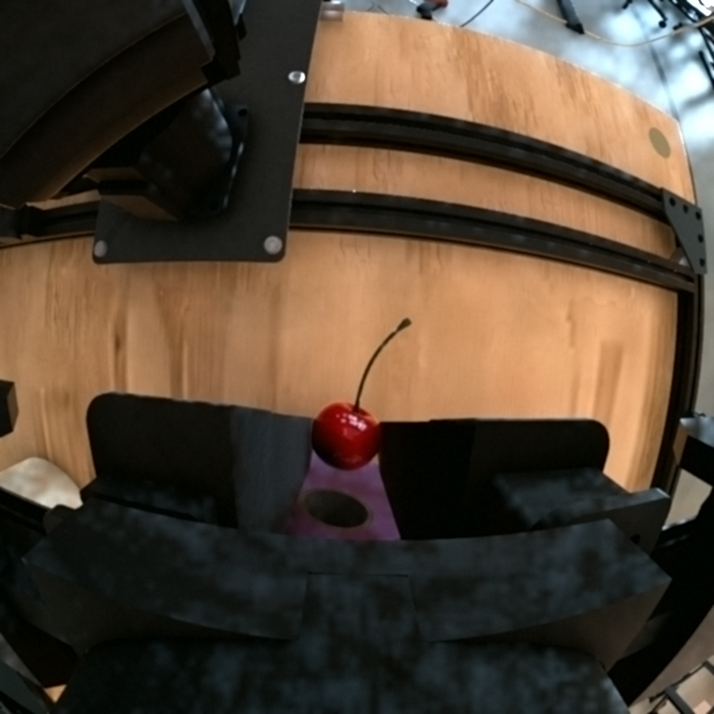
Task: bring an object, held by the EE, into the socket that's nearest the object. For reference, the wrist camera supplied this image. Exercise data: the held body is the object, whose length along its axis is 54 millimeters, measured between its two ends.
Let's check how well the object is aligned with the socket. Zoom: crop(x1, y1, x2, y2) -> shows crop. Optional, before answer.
crop(180, 220, 510, 550)
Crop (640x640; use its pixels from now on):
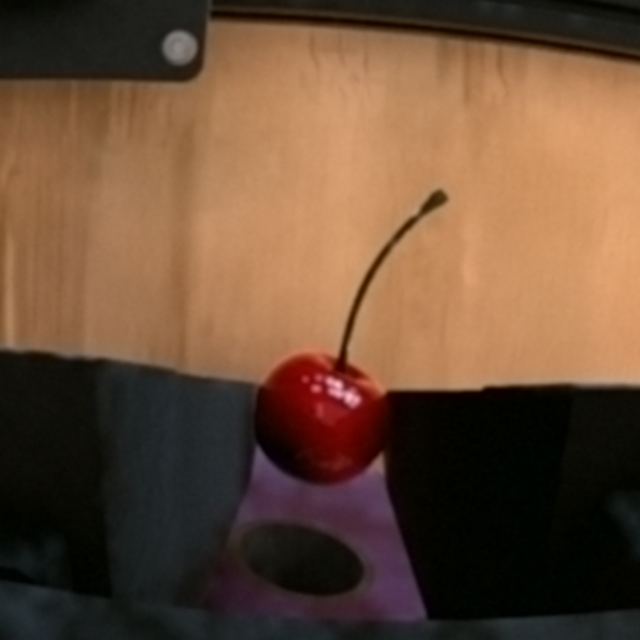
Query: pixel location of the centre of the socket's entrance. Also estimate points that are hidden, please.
(301, 557)
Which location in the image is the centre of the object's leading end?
(296, 470)
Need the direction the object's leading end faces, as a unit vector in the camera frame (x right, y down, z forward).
[-0.41, 0.91, 0.09]
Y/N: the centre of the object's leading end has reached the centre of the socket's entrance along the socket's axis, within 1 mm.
no
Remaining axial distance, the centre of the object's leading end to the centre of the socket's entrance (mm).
18.4 mm
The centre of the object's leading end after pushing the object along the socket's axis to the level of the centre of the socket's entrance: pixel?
(276, 559)
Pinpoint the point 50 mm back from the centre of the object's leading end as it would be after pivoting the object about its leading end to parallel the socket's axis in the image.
(361, 185)
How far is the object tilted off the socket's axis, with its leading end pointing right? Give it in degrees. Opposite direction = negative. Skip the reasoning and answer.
-11
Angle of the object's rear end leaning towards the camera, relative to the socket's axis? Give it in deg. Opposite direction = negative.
1
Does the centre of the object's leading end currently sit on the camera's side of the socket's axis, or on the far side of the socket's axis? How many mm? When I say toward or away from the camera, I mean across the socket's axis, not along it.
camera's side, 3.1 mm
